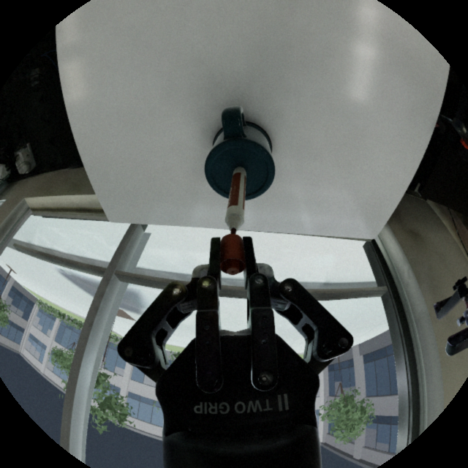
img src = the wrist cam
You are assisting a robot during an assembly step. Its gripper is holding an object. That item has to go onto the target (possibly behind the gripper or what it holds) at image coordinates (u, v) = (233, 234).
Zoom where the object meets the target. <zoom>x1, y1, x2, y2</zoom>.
<zoom>200, 210, 300, 310</zoom>
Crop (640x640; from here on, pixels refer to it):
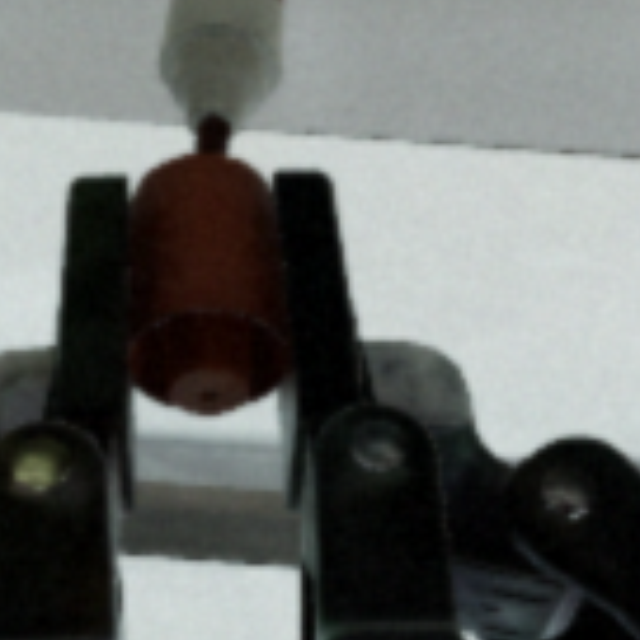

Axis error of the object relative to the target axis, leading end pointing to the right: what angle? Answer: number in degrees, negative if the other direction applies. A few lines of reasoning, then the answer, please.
Leading end at x=202, y=203
30 mm back along its center line: x=208, y=392
If it were straight, that would be at x=180, y=404
The difference has a component of 26.7 px to the right
At about 9.03 px/mm, that's 26.7 / 9.03 = 3.0 mm
Its rear end leans asin(3.0 / 30) = 6° that way, so its leading end points to the left
=> -6

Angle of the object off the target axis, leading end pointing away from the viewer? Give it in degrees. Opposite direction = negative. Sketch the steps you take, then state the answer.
If it were straight, the object would be seen about 49° from end-on
It's seen about 44° from end-on
Its rear end leans 49 - 44 = 5° toward the viewer, so its leading end points away from the viewer
=> 5
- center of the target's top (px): x=210, y=156
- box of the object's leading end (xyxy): [130, 150, 273, 252]
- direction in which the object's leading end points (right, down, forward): [-0.03, -0.67, 0.74]
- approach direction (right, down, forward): [0.08, -0.73, 0.68]
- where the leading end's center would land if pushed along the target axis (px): x=208, y=148
